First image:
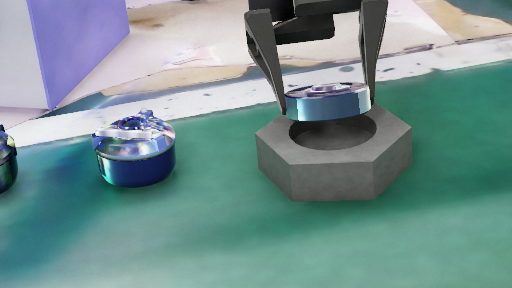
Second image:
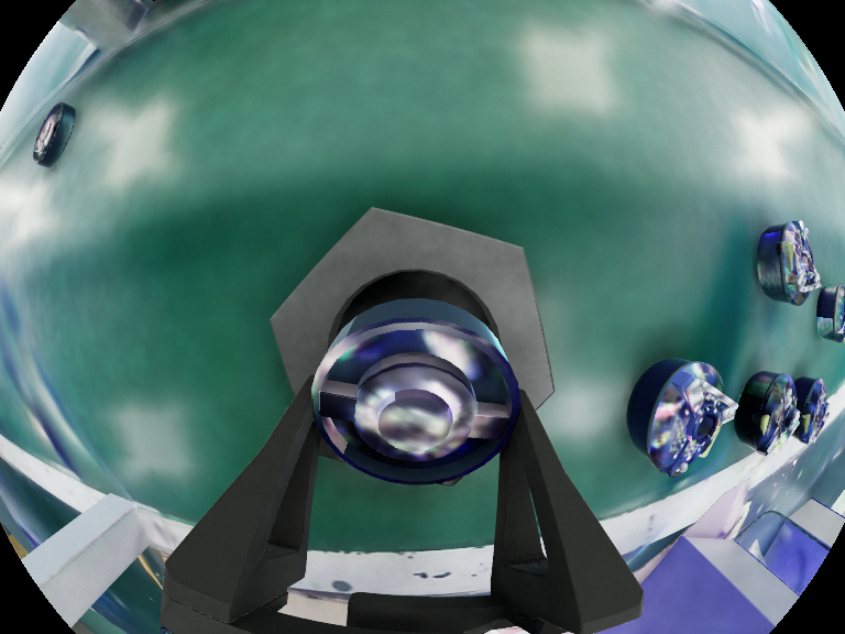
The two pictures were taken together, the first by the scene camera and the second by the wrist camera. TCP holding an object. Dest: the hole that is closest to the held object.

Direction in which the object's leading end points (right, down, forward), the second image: [0.00, -0.36, 0.93]
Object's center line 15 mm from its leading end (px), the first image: (326, 94)
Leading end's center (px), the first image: (328, 113)
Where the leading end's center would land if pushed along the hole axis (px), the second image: (416, 377)
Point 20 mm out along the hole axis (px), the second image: (413, 372)
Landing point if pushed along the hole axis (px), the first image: (329, 125)
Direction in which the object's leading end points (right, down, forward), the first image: [0.11, 0.97, 0.20]
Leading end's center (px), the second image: (416, 385)
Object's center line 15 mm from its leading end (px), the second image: (415, 411)

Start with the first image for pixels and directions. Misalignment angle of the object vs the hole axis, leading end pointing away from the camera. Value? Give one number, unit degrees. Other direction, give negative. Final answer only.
-16

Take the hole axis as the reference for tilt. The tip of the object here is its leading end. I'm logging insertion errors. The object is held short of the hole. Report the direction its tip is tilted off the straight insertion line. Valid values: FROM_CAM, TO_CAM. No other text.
TO_CAM
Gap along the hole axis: 10.3 mm

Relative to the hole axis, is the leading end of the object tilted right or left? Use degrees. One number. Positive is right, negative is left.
2

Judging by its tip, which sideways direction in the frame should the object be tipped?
Left

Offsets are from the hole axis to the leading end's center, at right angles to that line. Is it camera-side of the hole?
No.
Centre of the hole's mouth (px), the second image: (414, 359)
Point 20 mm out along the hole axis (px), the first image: (331, 106)
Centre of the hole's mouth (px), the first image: (332, 129)
